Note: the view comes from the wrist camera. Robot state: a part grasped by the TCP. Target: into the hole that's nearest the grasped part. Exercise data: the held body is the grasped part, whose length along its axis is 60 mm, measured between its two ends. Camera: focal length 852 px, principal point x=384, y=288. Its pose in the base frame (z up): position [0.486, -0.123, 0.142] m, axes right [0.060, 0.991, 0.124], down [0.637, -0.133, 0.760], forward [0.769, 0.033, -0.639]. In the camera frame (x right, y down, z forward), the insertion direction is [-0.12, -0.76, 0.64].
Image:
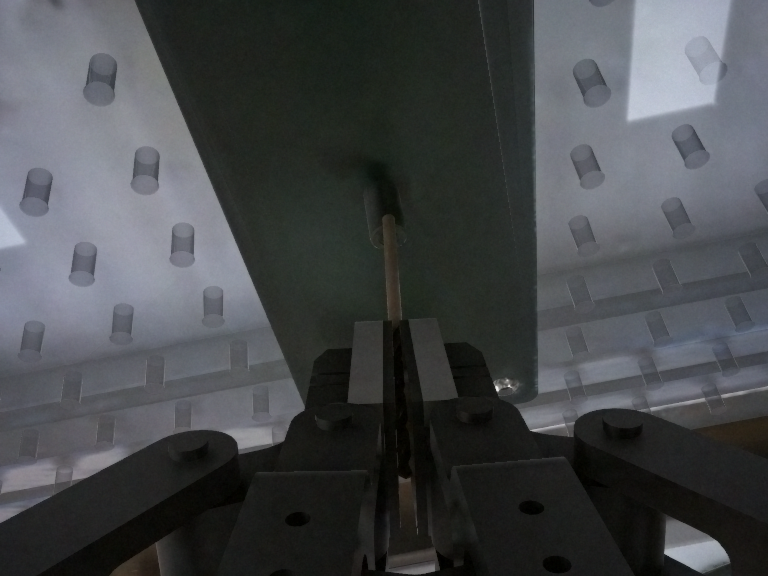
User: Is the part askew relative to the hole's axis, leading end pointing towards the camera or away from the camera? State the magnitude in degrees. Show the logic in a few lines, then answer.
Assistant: Leading end at x=388, y=218
50 mm back along its center line: x=401, y=424
If it were straight, that would be at x=426, y=431
The difference has a component of 9.5 px towards the camera
At about 3.1 px/mm, that's 9.5 / 3.1 = 3.1 mm
Its tail end leans asin(3.1 / 50) = 4° that way, so its leading end points away from the camera
So: away, 4 degrees
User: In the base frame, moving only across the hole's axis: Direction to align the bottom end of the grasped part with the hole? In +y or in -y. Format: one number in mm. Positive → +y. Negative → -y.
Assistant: 0.0
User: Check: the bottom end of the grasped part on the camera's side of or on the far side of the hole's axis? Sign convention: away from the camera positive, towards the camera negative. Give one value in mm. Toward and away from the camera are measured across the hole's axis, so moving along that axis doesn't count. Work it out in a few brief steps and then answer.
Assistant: Leading end at x=388, y=218, hole at x=389, y=238
Gap along the axis ≈ 2.8 mm
Pushed straight in, it lands at x=386, y=208
Its miss has a component of 30.1 px towards the camera
Scale that way ≈ 3.32 px/mm
Offset = 30.1 / 3.32 = 9.1 mm
So: -9.1
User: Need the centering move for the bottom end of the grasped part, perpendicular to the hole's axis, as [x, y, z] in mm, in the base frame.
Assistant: [9.1, 0.0, 0.0]
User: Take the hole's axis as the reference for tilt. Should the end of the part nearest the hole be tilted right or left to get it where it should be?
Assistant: left
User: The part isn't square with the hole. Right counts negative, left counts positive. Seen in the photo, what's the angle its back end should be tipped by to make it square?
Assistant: -4°
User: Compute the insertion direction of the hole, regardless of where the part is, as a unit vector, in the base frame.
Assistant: [0.00, 0.00, -1.00]
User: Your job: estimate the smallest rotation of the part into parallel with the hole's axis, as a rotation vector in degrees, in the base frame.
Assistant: [-5, 3, 0]
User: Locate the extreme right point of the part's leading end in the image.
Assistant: x=394, y=217
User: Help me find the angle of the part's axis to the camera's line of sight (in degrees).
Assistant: 42 degrees
